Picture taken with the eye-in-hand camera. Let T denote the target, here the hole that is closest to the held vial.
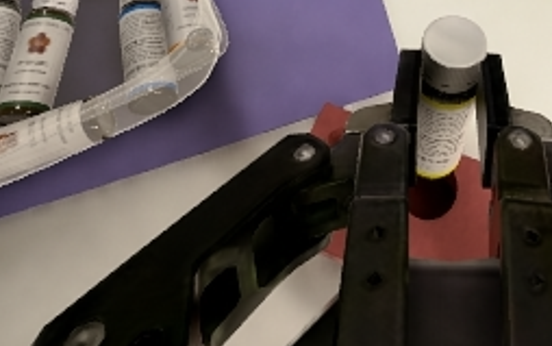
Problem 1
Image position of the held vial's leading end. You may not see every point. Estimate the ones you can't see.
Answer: [432, 152]
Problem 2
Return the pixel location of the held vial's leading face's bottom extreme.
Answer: [431, 180]
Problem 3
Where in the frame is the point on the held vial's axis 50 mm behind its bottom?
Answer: [445, 89]
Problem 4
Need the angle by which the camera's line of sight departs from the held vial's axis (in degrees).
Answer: 26°
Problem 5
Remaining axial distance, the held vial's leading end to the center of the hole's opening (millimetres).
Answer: Unclear when looking along the axis: about 7 to 33 mm. A side view would settle it.
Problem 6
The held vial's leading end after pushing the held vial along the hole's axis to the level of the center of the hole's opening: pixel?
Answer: [432, 165]
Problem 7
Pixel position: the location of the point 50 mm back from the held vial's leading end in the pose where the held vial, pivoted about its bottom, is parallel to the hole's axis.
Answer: [430, 110]
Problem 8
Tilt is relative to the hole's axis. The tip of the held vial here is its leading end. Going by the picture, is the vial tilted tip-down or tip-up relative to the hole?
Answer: tip-down
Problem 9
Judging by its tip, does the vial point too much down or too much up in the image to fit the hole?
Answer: down
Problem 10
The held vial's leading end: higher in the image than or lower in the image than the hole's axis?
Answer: higher
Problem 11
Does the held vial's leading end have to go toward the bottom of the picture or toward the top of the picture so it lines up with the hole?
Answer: down
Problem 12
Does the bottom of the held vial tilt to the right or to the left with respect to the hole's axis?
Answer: left
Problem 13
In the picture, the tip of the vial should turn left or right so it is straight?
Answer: right
